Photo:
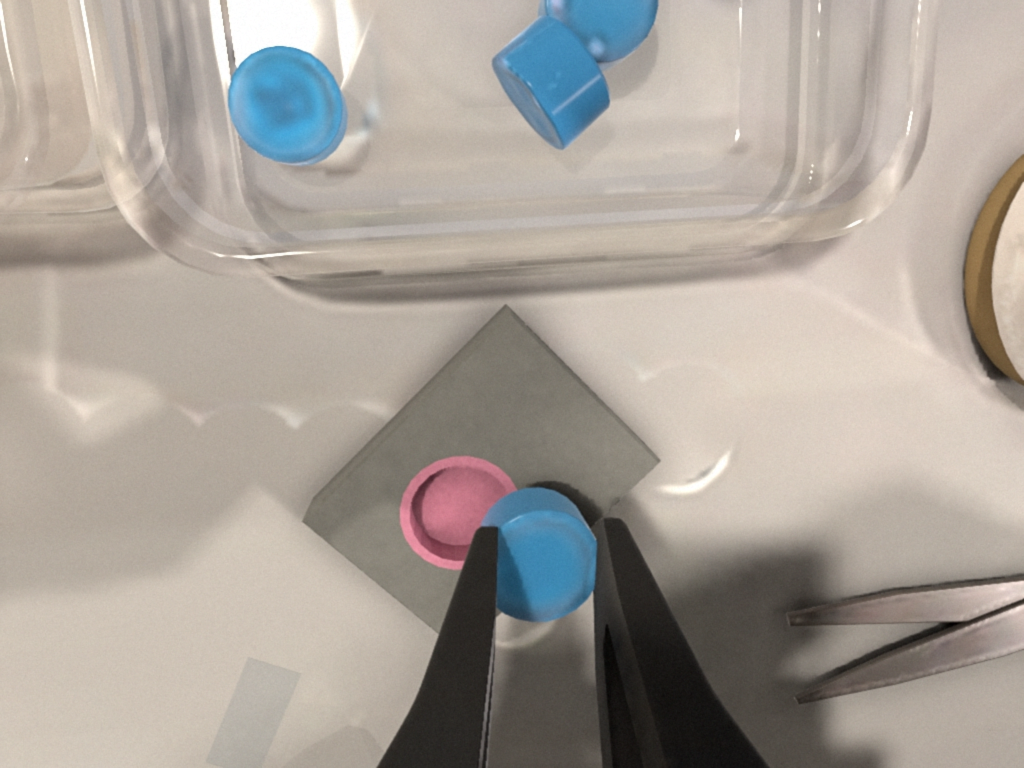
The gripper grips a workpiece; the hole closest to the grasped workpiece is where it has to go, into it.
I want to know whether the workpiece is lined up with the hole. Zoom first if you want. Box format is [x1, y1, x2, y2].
[290, 240, 720, 670]
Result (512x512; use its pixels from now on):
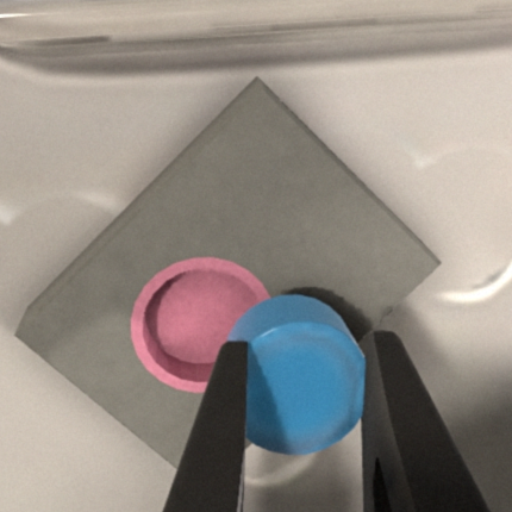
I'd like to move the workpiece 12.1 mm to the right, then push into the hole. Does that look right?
No. That move goes the wrong way. Shift the workpiece 12.1 mm to the left. Then slide it straight in.
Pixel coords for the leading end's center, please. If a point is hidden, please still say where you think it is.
[287, 354]
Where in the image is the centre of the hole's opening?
[203, 326]
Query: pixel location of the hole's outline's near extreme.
[193, 269]
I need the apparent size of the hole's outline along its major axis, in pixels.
123
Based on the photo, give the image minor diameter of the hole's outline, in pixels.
113
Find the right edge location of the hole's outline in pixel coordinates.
[264, 315]
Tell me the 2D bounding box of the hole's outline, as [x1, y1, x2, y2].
[142, 268, 264, 382]
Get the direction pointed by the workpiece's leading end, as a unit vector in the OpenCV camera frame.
[-0.11, -0.21, 0.97]
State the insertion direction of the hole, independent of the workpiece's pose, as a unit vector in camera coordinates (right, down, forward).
[-0.10, -0.22, 0.97]
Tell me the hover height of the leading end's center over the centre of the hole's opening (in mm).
15.1
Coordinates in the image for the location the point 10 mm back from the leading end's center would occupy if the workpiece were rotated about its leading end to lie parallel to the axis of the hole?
[297, 386]
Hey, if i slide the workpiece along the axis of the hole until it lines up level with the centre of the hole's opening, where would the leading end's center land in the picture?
[276, 314]
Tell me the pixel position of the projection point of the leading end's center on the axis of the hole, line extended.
[206, 368]
